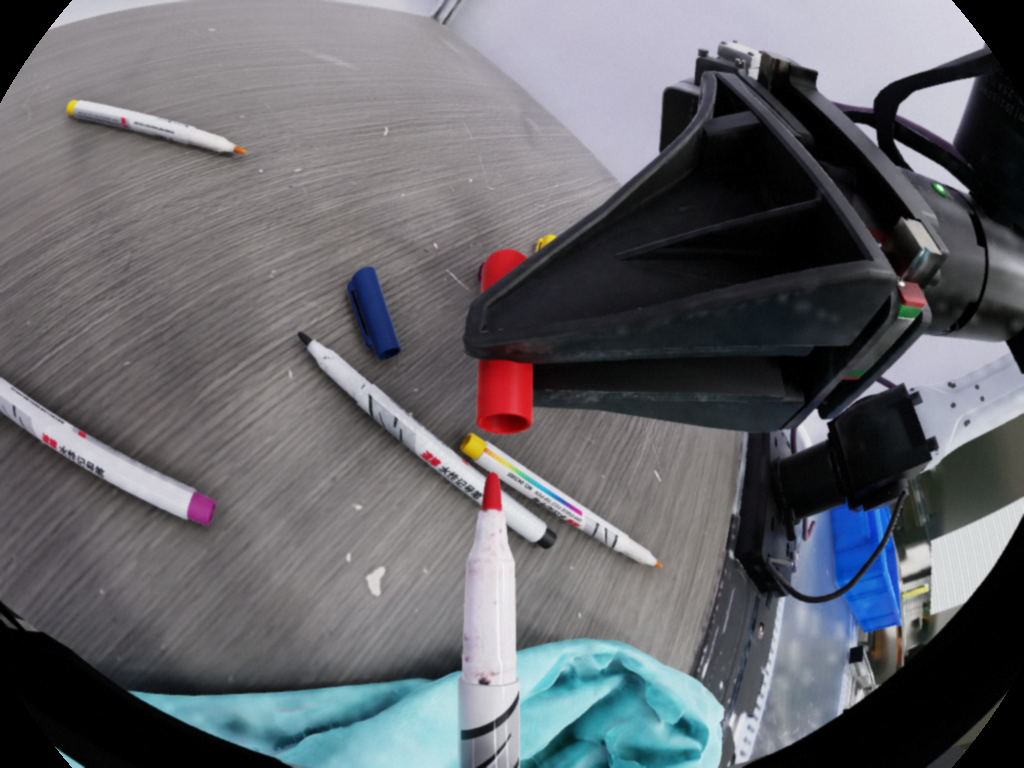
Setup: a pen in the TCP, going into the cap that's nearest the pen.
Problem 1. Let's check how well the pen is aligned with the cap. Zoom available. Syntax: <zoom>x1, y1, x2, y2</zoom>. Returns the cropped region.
<zoom>320, 310, 640, 630</zoom>
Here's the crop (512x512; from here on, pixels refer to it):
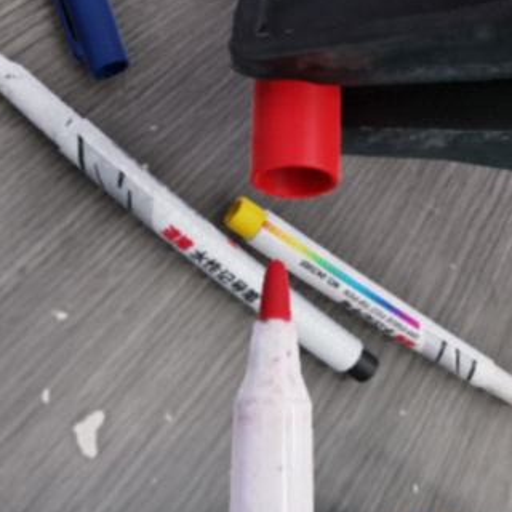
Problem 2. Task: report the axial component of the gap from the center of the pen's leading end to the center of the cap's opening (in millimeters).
10
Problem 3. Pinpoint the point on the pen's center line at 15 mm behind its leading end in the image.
[273, 395]
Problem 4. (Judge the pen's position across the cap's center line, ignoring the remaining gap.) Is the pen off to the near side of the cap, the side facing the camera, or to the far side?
near
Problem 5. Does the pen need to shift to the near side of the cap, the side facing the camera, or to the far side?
far
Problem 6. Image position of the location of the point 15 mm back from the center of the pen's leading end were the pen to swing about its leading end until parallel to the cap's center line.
[273, 395]
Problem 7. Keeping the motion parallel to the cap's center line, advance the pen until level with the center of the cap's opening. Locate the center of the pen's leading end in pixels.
[278, 175]
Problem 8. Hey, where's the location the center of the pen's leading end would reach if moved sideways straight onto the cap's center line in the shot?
[293, 265]
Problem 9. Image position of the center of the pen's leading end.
[276, 260]
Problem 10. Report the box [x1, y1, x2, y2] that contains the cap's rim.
[256, 167, 332, 197]
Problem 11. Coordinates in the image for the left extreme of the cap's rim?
[256, 182]
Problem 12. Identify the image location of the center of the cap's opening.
[294, 183]
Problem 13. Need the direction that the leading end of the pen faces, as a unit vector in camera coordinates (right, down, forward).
[0.01, -0.88, 0.48]
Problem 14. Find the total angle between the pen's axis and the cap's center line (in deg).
0
